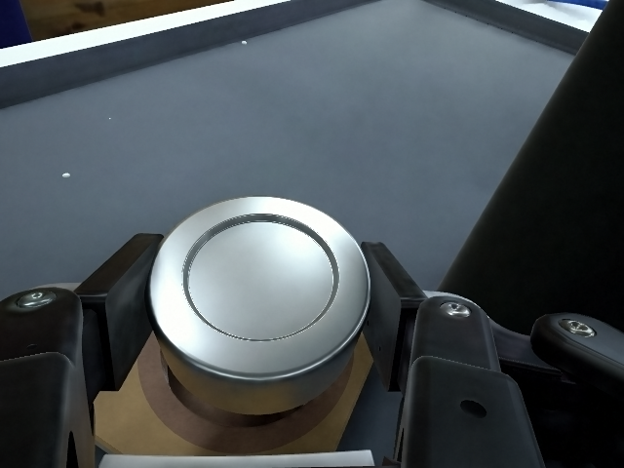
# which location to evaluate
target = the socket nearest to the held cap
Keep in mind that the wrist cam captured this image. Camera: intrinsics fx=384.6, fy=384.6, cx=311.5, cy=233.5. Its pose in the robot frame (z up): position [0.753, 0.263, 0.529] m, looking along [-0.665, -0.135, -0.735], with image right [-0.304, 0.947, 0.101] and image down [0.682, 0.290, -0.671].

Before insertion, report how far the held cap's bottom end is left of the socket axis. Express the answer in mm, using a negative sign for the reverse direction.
-4
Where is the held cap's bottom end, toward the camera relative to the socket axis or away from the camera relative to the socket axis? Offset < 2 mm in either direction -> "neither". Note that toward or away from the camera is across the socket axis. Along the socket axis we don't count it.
Toward
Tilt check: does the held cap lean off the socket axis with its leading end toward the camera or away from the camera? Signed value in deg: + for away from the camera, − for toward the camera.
0.7
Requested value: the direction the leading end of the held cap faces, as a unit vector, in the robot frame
[-0.01, -0.01, -1.00]
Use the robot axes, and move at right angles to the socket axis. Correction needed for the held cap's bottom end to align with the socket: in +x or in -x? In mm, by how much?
3 mm -x
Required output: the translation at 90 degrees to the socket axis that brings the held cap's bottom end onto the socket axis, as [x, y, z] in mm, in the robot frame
[-2.7, -5.3, 0.0]
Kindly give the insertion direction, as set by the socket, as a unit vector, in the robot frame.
[0.00, 0.00, -1.00]
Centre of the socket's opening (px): [250, 335]
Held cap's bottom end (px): [261, 313]
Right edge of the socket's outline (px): [333, 331]
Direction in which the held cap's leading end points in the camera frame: [-0.11, 0.66, 0.74]
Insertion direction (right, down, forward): [-0.10, 0.67, 0.73]
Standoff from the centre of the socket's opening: 22 mm
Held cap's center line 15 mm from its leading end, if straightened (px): [262, 284]
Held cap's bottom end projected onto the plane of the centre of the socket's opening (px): [261, 347]
